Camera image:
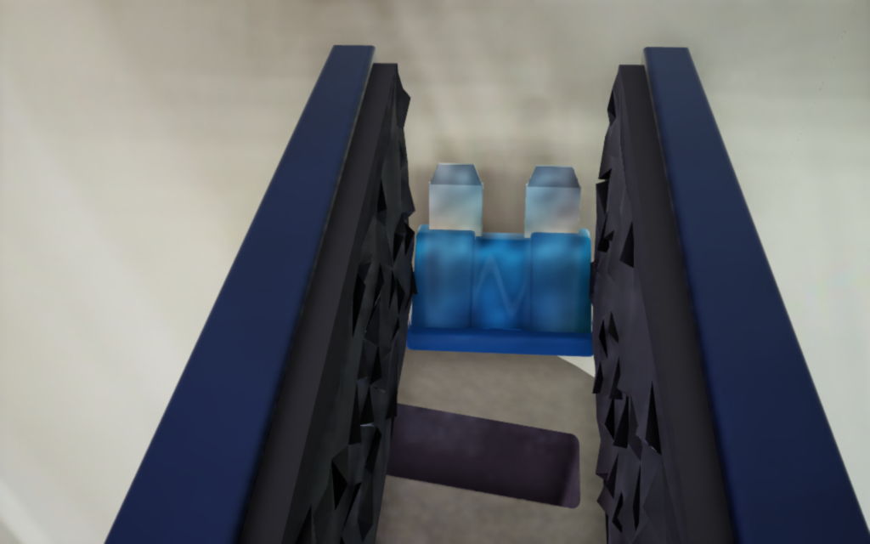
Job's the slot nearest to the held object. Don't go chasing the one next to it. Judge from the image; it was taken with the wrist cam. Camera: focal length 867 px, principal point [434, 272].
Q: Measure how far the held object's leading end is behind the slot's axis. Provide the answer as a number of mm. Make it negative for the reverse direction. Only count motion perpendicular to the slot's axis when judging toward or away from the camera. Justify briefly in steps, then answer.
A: Leading end at [499, 342], slot at [465, 450]
Gap along the axis ≈ 12.3 mm
Pushed straight in, it lands at [482, 430]
Its miss has a component of 22.8 px away from the viewer
Scale that way ≈ 6.3 px/mm
Offset = 22.8 / 6.3 = 3.6 mm
Final answer: 3.6

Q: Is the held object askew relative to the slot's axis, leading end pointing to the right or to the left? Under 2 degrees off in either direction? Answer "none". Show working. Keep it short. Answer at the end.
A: Leading end at [499, 342]
10 mm back along its center line: [502, 252]
If it were straight, that would be at [515, 260]
The difference has a component of 14.7 px to the left
At about 10.25 px/mm, that's 14.7 / 10.25 = 1.4 mm
Its rear end leans asin(1.4 / 10) = 8° that way, so its leading end points to the right
Final answer: right

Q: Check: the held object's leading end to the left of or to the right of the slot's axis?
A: right

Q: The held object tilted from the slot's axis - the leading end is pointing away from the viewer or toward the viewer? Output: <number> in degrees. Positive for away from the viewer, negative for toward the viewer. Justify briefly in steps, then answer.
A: Leading end at [499, 342]
10 mm back along its center line: [502, 252]
If it were straight, that would be at [515, 260]
The difference has a component of 7.3 px away from the viewer
At about 5.15 px/mm, that's 7.3 / 5.15 = 1.4 mm
Its rear end leans asin(1.4 / 10) = 8° that way, so its leading end points toward the viewer
Final answer: -8

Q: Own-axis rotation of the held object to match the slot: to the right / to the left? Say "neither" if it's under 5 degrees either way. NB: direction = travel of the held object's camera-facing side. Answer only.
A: neither

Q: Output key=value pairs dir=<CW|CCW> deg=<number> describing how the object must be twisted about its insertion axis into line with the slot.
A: dir=CW deg=2
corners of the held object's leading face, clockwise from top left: [411, 327], [590, 333], [595, 358], [405, 350]
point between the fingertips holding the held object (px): [504, 182]
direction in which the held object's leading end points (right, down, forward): [0.00, 0.92, 0.39]
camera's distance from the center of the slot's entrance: 9.5 cm
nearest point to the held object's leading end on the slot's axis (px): [481, 360]
